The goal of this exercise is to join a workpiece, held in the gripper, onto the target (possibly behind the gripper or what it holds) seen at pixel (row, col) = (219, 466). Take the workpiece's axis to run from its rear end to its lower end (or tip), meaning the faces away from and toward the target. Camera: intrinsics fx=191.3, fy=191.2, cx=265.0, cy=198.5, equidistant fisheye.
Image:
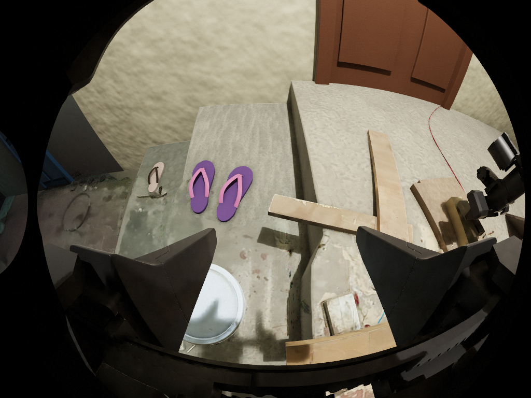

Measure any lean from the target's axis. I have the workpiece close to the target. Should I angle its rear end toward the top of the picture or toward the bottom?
Bottom
